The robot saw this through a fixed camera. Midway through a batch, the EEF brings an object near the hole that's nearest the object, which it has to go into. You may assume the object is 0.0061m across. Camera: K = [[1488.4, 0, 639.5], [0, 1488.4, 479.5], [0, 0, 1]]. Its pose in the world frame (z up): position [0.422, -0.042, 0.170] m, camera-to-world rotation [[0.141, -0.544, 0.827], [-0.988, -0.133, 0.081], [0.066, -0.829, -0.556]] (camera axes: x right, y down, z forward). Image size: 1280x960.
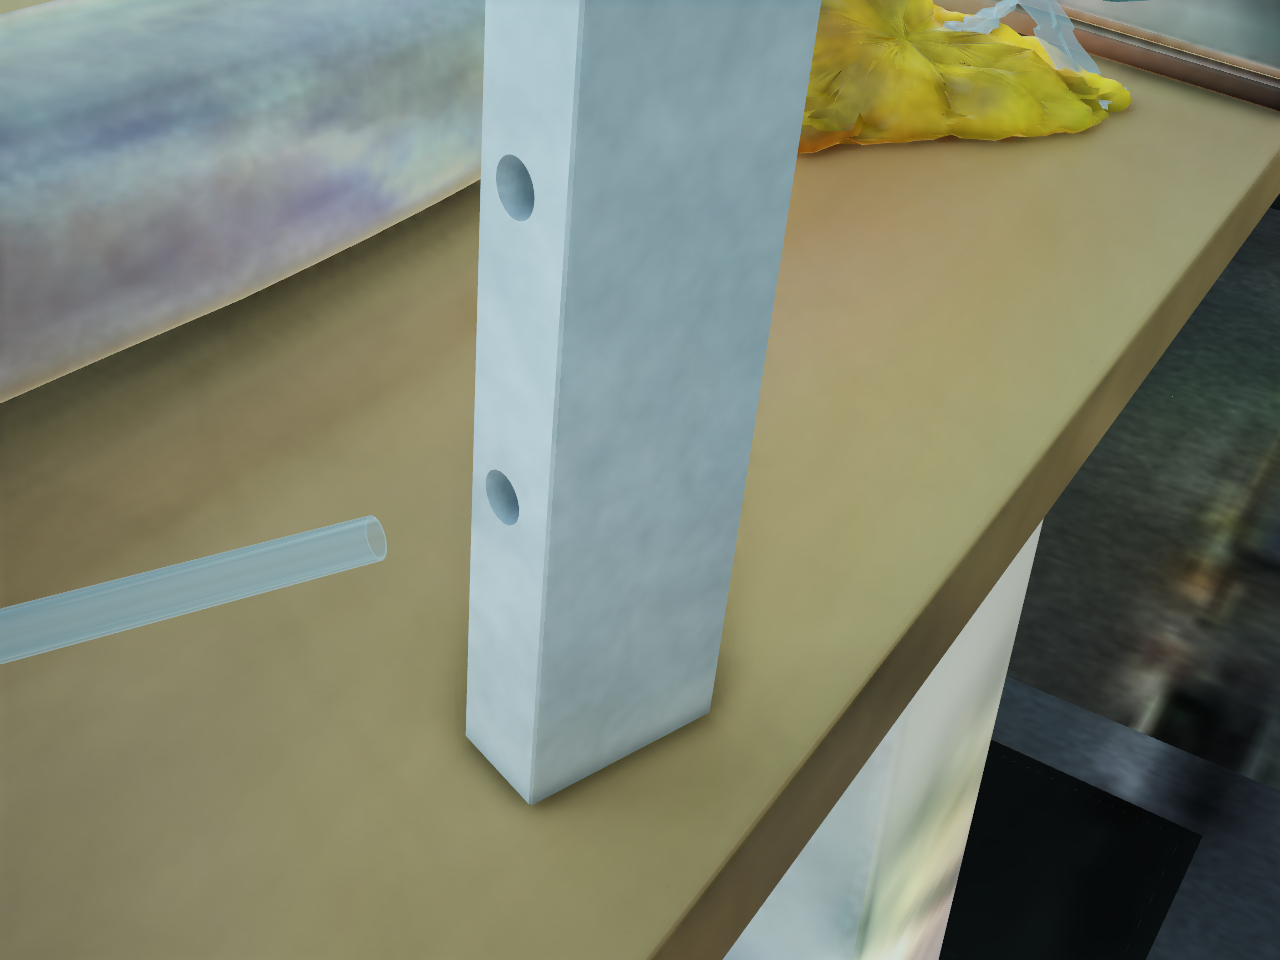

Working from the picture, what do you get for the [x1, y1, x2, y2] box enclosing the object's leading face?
[365, 515, 386, 560]

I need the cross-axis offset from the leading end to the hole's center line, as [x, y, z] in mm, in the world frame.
[-1.4, -1.5, 0.5]

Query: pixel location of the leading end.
[375, 537]

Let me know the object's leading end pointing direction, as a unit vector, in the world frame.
[0.69, -0.72, -0.08]

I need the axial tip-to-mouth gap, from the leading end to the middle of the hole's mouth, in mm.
19 mm

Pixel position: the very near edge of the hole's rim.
[515, 492]

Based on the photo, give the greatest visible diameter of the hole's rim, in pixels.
59 px

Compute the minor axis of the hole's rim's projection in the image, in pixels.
28 px

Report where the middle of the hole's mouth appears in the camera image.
[502, 497]

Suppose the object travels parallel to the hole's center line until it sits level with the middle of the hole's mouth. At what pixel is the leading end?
[493, 493]

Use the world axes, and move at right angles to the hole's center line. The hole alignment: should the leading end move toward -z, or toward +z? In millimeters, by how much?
0 mm

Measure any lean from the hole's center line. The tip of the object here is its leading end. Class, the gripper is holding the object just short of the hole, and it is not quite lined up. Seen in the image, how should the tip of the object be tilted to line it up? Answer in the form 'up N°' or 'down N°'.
up 5°

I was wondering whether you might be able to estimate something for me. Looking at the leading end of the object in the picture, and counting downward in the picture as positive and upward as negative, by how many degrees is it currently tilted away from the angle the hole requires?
+5°

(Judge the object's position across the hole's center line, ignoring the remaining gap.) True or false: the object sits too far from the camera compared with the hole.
True

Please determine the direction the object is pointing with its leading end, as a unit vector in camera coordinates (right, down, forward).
[0.80, -0.21, 0.56]
